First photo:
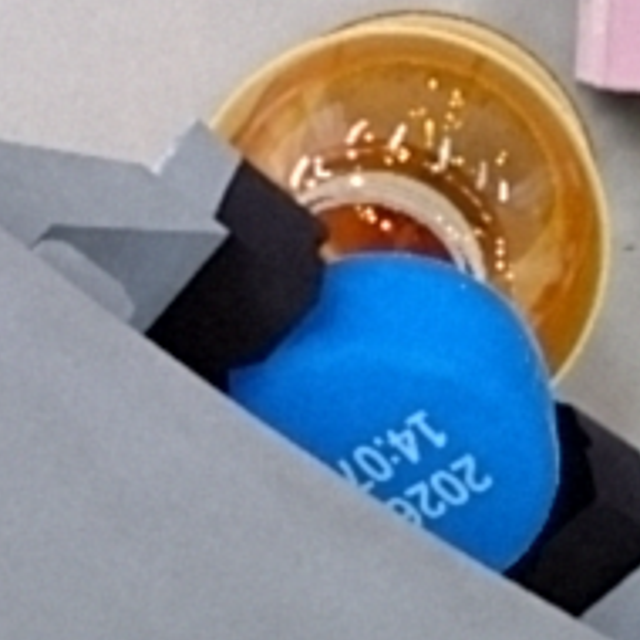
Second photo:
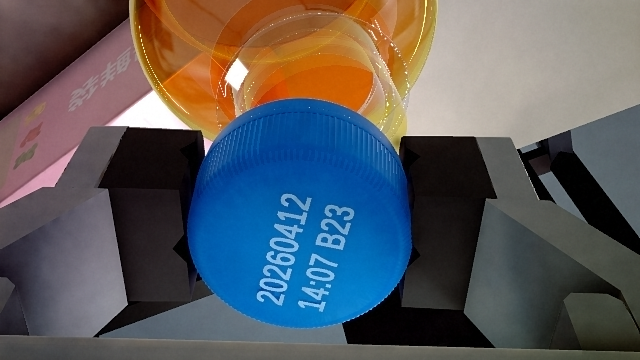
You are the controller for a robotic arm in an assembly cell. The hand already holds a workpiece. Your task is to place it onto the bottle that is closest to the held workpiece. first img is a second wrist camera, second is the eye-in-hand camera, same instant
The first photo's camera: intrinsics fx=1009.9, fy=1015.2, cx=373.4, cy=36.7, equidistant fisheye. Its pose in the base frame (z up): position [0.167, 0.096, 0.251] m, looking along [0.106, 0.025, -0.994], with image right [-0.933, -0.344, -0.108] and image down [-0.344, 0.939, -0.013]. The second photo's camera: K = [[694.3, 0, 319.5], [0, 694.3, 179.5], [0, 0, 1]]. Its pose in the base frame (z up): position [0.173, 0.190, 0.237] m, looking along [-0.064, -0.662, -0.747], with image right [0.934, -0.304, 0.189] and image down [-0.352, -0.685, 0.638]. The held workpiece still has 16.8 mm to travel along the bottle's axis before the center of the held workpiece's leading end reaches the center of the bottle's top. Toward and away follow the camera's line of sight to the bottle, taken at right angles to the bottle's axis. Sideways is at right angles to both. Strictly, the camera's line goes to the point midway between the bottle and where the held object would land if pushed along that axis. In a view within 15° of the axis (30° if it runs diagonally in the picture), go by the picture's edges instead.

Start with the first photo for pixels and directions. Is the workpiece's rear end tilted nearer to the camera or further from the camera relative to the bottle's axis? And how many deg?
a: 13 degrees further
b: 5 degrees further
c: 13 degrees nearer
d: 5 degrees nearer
a

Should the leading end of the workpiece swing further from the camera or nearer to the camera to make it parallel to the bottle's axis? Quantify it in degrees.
further, 13 degrees

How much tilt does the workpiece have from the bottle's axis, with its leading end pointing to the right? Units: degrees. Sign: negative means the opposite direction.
-8

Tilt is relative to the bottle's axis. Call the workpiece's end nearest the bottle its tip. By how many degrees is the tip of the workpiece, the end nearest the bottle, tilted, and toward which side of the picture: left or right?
8° to the left

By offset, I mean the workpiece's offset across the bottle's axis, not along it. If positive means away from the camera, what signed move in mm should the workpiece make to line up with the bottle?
-1.8 mm

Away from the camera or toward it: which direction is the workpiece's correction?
Toward the camera.

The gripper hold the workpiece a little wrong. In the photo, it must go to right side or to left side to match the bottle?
Left side
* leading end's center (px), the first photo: [384, 393]
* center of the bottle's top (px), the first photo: [361, 306]
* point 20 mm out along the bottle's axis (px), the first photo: [332, 365]
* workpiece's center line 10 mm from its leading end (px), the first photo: [380, 463]
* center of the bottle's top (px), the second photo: [318, 116]
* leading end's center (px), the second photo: [303, 188]
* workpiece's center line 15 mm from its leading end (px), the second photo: [298, 255]
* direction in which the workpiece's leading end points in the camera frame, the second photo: [0.02, -0.52, 0.85]
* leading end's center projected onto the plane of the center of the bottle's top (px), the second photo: [284, 118]
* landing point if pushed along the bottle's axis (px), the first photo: [400, 340]
